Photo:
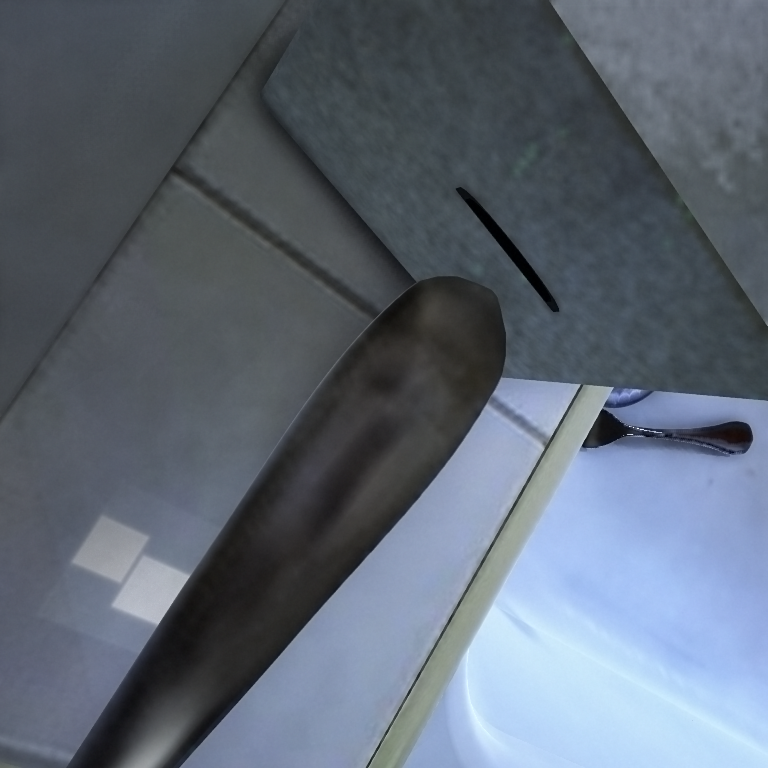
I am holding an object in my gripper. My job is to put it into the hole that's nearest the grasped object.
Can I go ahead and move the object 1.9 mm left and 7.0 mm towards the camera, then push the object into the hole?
No. That move goes the wrong way. Swing the object's tail end 3 deg left and 7 deg away from the camera, pivoting on its leading end. Move the object 1.9 mm left and 7.0 mm away from the camera. Then push it straight in.
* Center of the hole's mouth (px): (512, 251)
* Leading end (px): (490, 293)
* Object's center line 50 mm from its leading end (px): (267, 576)
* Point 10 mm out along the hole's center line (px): (472, 294)
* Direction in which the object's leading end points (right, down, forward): [0.59, -0.73, 0.34]
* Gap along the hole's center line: 11.0 mm
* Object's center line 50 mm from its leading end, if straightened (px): (248, 558)
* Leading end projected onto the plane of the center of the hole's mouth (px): (536, 242)
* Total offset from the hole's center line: 7.3 mm
